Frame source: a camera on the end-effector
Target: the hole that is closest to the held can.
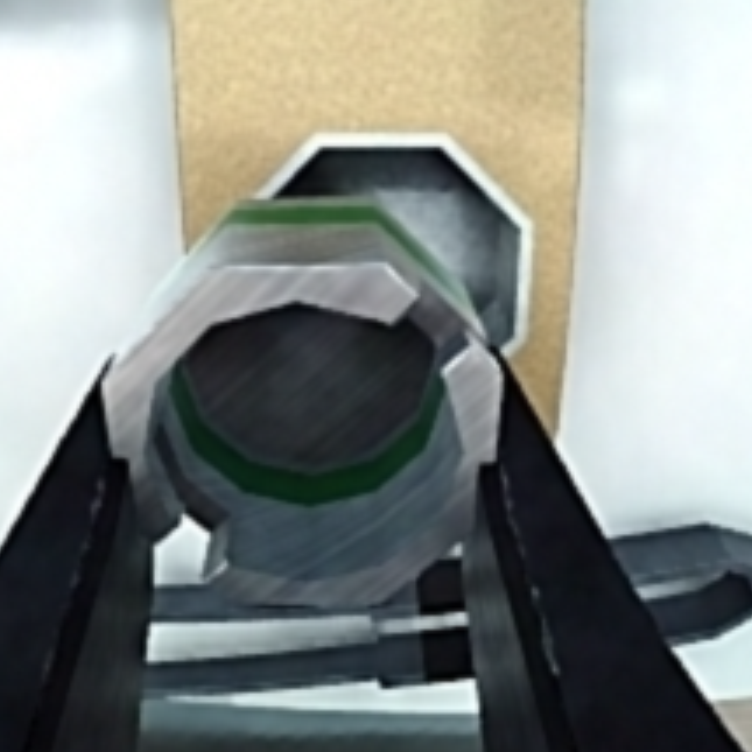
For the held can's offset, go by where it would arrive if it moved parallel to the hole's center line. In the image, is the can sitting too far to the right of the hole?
No
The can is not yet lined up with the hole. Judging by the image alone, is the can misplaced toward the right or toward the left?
Toward the left
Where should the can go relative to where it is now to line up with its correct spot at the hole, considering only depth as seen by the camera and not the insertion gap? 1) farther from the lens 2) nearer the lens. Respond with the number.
2
